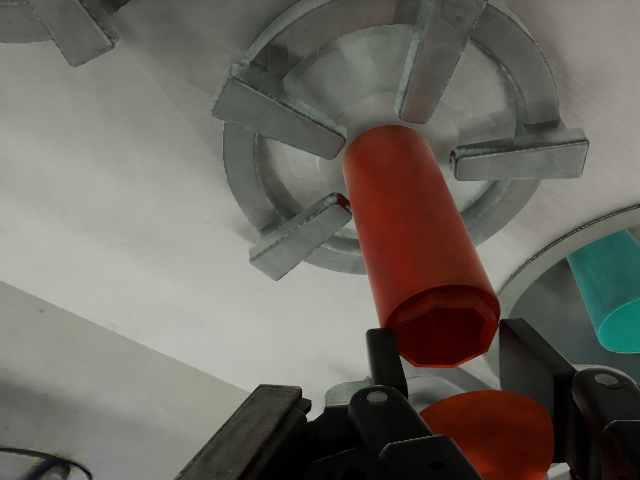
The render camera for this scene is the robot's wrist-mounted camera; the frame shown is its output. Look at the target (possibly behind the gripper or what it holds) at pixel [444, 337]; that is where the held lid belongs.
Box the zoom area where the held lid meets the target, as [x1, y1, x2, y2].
[320, 210, 590, 480]
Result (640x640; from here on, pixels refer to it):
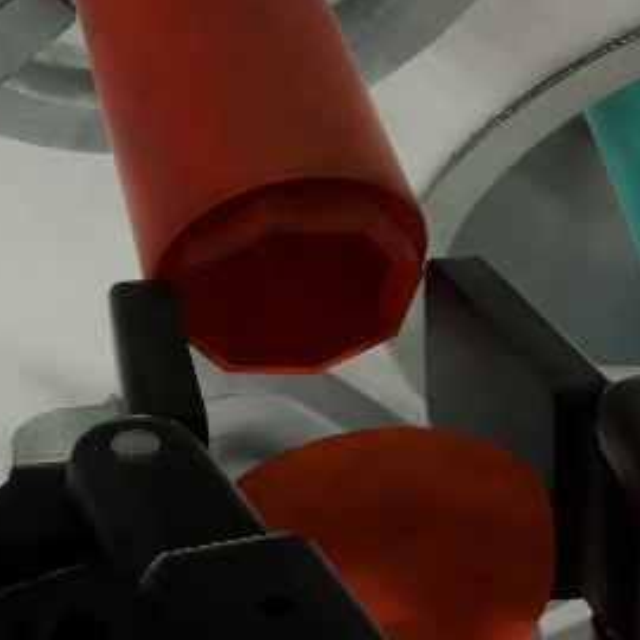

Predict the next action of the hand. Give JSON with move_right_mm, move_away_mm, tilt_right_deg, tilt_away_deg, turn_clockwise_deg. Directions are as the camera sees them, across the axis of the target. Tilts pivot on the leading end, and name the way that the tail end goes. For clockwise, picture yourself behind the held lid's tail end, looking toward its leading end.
{"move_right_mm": -1.1, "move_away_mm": 2.9, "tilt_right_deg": -1, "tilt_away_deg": 7, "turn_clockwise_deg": 0}
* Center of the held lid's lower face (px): (366, 541)
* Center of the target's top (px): (296, 302)
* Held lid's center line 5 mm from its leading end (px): (378, 586)
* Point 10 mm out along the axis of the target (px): (313, 373)
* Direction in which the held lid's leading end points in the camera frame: [-0.01, -0.57, 0.82]
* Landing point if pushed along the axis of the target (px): (301, 285)
